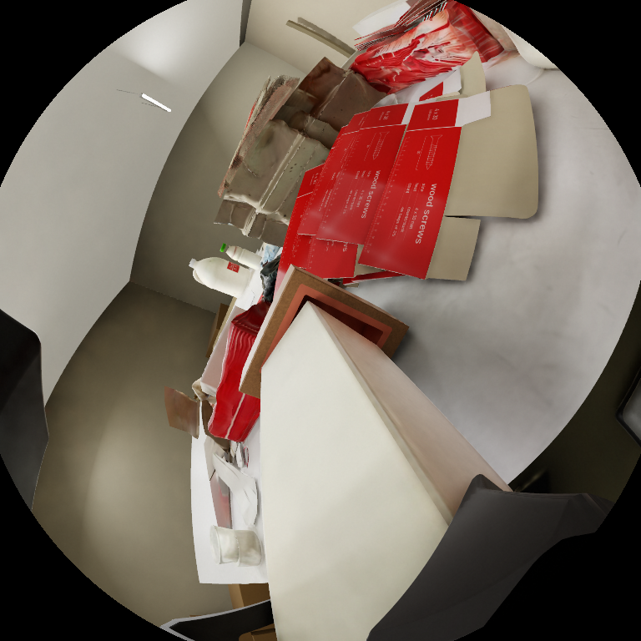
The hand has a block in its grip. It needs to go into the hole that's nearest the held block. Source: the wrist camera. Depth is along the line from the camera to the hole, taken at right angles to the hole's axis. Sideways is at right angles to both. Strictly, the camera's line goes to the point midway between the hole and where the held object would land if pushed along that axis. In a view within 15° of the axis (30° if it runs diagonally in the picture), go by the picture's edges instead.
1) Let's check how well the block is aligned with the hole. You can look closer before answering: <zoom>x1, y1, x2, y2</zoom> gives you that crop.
<zoom>110, 251, 500, 641</zoom>
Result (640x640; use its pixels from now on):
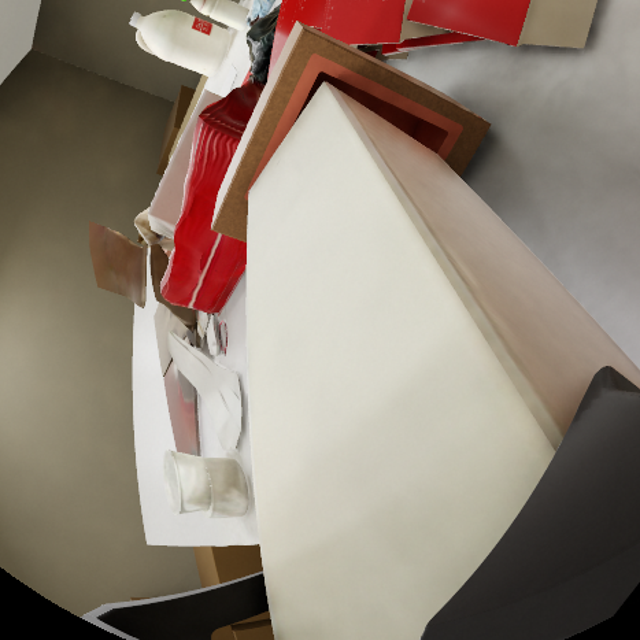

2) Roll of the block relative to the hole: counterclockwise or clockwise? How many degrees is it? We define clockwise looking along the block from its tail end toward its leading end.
8 degrees clockwise

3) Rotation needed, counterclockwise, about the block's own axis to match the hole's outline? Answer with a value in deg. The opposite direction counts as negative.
8

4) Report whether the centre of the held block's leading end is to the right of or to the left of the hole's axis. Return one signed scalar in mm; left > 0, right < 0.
8.0

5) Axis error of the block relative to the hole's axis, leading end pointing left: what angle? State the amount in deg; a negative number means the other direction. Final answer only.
1

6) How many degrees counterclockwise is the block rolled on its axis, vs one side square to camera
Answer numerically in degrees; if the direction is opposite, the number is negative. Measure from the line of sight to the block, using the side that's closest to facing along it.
33

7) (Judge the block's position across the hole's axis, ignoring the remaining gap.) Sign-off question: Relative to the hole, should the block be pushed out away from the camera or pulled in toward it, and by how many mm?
In toward the camera, 3.1 mm

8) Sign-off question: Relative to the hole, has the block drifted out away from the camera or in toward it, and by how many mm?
Out away from the camera, 3.1 mm

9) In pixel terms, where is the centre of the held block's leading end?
[346, 174]

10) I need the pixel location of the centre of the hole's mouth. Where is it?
[356, 163]

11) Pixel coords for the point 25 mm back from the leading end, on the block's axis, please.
[356, 196]

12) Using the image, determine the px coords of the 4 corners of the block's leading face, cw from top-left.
[323, 79], [438, 155], [364, 248], [247, 192]

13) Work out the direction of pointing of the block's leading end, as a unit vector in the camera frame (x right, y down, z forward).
[-0.20, -0.31, 0.93]

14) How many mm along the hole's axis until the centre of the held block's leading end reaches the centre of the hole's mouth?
0.9 mm

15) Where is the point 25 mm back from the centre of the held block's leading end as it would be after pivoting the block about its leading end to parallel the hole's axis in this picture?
[355, 196]

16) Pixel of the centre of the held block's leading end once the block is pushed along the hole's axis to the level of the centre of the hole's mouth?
[346, 173]
